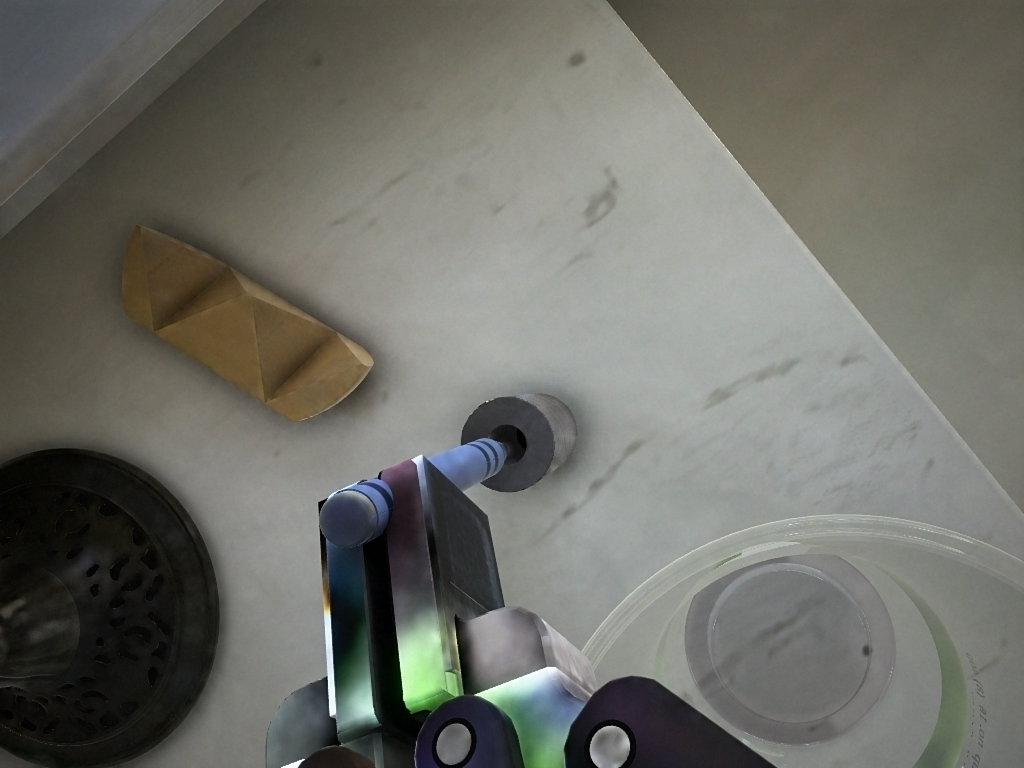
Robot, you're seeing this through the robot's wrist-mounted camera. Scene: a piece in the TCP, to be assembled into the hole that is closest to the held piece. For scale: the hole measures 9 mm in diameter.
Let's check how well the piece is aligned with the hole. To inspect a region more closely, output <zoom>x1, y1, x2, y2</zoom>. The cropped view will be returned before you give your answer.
<zoom>430, 400, 540, 510</zoom>
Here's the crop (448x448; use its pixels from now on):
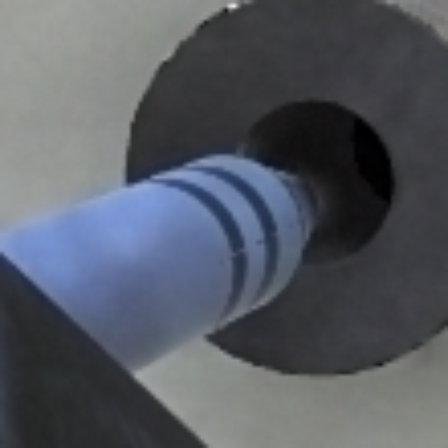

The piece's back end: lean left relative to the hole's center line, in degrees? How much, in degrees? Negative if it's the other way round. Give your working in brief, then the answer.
Leading end at [287, 207]
30 mm back along its center line: [124, 280]
If it were straight, that would be at [163, 257]
The difference has a component of 39.8 px left
At about 21.46 px/mm, that's 39.8 / 21.46 = 1.9 mm
Its back end leans asin(1.9 / 30) = 4° that way, so its leading end points right
Answer: 4

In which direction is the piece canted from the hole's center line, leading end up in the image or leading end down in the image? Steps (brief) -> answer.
Leading end at [287, 207]
30 mm back along its center line: [124, 280]
If it were straight, that would be at [163, 257]
The difference has a component of 24.6 px down in the image
At about 21.98 px/mm, that's 24.6 / 21.98 = 1.1 mm
Its back end leans asin(1.1 / 30) = 2° that way, so its leading end points up in the image
Answer: Up

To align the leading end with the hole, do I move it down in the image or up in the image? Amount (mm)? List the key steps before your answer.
Leading end at [287, 207], hole at [312, 182]
Gap along the axis ≈ 7.1 mm
Pushed straight in, it lands at [312, 197]
Its miss has a component of 14.8 px down in the image
Scale that way ≈ 18.28 px/mm
Offset = 14.8 / 18.28 = 0.8 mm
Answer: 0.8 mm up
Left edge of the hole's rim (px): [231, 181]
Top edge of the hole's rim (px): [312, 99]
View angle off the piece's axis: 16°
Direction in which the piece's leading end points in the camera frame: [0.24, -0.04, 0.97]
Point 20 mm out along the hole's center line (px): [238, 210]
